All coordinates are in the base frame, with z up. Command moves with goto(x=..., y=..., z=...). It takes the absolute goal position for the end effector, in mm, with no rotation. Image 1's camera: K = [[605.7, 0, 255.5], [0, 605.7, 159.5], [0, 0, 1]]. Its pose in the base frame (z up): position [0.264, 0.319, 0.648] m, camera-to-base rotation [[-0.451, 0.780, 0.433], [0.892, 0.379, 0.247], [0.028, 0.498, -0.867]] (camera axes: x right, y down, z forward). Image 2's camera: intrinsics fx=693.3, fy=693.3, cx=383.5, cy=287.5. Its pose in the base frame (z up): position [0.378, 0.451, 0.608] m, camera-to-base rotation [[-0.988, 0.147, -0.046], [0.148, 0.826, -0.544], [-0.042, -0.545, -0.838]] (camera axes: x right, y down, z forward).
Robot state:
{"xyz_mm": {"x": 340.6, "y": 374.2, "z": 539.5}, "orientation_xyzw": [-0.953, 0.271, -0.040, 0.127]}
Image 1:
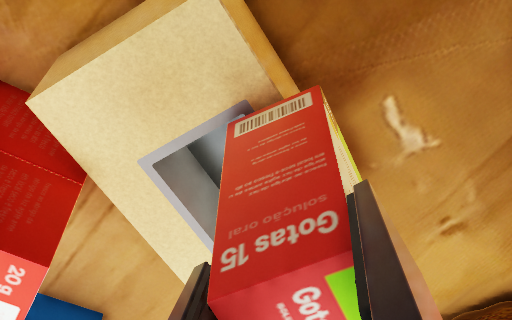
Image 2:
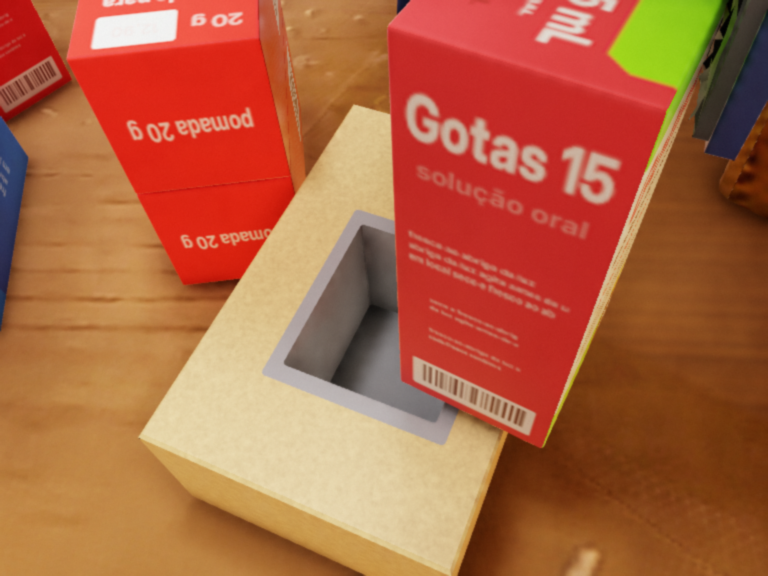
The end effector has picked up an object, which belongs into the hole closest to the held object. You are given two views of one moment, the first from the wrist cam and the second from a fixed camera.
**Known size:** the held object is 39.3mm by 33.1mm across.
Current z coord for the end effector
539.5
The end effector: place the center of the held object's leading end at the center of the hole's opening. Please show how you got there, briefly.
Now at {"x": 340.6, "y": 374.2, "z": 539.5}
Move by {"x": 23.2, "y": -13.4, "z": -2.4}
x: 340.6 + 23.2 = 363.8
y: 374.2 - 13.4 = 360.8
z: 539.5 - 2.4 = 537.1
=> goto(x=363.8, y=360.8, z=537.1)
